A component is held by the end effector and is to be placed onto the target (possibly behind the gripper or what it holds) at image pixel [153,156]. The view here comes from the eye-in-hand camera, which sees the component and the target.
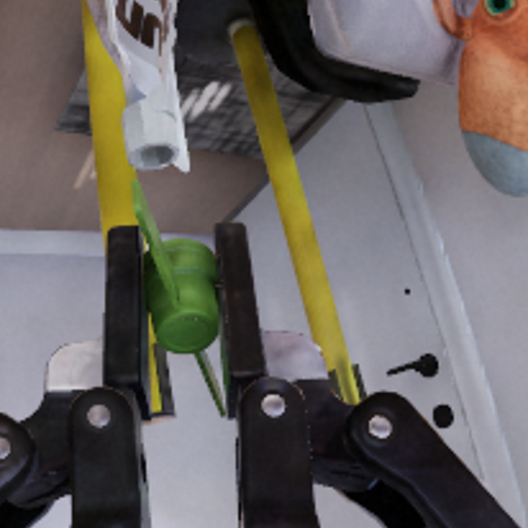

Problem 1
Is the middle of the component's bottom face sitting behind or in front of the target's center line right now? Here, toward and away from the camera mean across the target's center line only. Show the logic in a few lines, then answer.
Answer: Leading end at (177, 268), target at (153, 156)
Gap along the axis ≈ 26.6 mm
Pushed straight on, it lands at (157, 166)
Its miss has a component of 10.2 px away from the viewer
Scale that way ≈ 2.18 px/mm
Offset = 10.2 / 2.18 = 4.7 mm
Answer: behind
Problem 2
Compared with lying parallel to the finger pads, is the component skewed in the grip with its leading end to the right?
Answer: no
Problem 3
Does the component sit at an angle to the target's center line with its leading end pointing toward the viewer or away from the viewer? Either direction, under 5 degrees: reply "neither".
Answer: away
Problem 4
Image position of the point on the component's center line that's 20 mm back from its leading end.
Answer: (188, 335)
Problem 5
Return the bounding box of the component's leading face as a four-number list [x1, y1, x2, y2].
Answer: [136, 237, 217, 297]
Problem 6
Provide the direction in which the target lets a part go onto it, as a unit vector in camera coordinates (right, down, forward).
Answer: [-0.21, -0.88, 0.43]
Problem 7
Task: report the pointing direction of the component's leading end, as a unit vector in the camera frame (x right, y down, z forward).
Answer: [-0.18, -0.61, 0.77]
